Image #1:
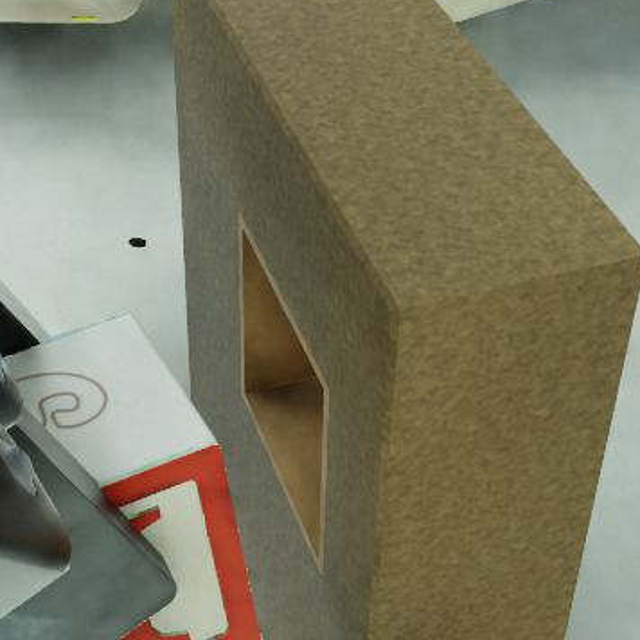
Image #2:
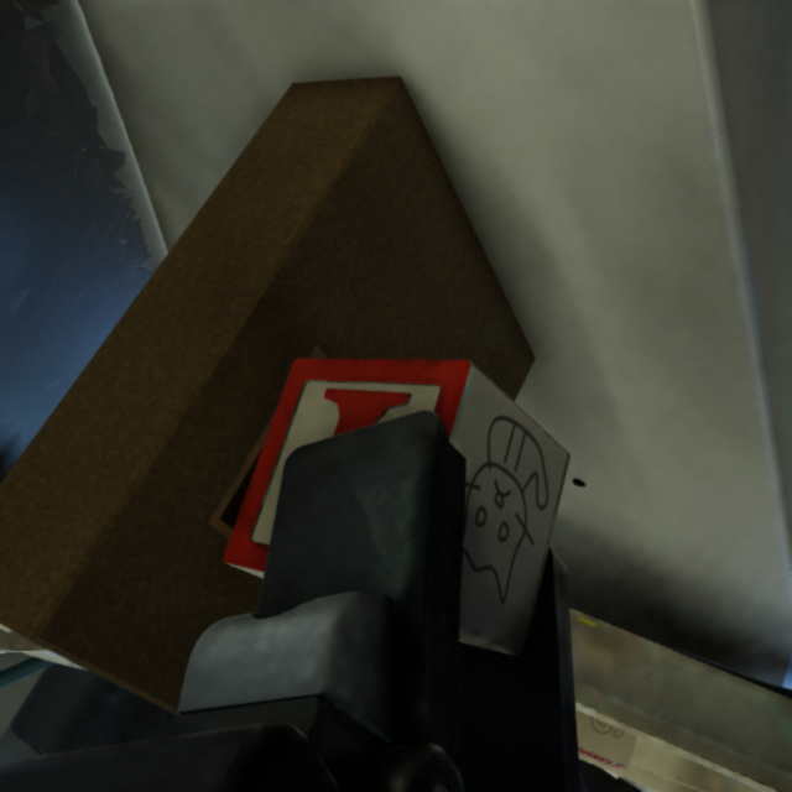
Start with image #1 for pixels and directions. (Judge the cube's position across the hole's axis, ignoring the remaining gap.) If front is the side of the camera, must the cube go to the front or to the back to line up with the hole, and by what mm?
To the back, 15 mm.
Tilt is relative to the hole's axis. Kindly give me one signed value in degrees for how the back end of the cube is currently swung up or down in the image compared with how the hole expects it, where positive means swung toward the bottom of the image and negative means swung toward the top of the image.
+8°
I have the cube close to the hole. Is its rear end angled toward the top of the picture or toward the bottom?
Bottom
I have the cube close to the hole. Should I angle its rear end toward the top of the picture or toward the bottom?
Top
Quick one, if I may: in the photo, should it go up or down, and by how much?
Up, 7 mm
